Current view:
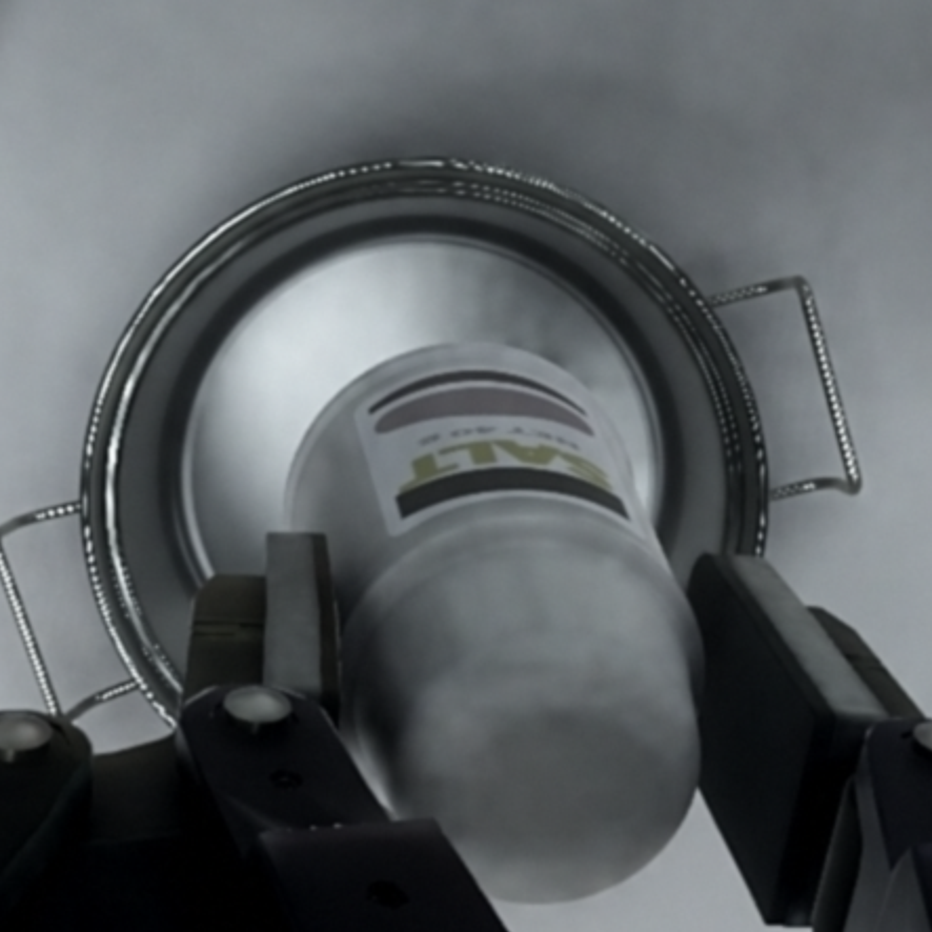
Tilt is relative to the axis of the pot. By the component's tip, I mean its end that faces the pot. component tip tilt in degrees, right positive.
-5.8
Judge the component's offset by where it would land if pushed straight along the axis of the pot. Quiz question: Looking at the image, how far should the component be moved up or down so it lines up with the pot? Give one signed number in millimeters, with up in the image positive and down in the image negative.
-2.8 mm
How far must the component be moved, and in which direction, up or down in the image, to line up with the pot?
2.8 mm down
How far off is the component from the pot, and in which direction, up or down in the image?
2.8 mm up
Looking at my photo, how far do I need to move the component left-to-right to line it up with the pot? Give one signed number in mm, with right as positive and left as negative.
-5.3 mm
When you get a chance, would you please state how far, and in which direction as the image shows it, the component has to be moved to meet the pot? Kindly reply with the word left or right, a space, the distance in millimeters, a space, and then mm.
left 5.3 mm
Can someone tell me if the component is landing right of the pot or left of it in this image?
It's landing right of it.
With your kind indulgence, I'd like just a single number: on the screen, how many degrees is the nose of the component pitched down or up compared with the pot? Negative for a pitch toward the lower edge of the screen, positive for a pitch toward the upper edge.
+13.5°
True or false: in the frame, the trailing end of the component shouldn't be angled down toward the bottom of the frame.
True
